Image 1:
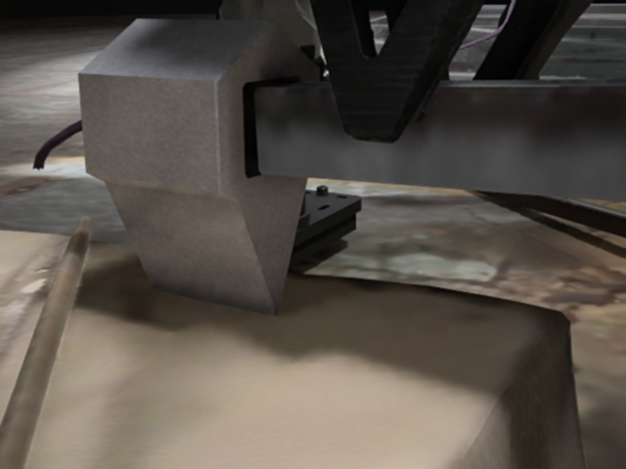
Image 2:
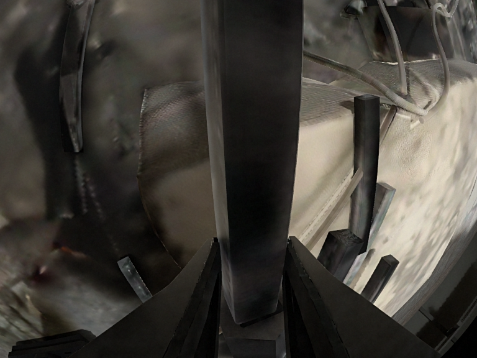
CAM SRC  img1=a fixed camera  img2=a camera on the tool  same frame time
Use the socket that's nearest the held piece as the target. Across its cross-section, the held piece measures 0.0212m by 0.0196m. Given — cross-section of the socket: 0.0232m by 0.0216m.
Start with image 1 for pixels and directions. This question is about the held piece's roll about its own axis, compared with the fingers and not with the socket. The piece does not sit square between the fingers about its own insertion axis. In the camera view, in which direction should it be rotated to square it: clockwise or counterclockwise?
Clockwise

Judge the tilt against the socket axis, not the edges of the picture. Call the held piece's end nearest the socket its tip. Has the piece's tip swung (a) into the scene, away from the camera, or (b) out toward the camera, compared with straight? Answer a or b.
a

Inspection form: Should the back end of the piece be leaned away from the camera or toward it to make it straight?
The back end should be leaned 6° away from the camera.

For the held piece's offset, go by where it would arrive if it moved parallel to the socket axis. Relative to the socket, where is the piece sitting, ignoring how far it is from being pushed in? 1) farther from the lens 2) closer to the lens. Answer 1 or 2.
1

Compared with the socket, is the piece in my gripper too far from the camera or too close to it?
It's too far from the camera.

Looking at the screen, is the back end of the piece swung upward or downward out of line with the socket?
upward

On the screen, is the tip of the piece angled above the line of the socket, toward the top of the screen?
No
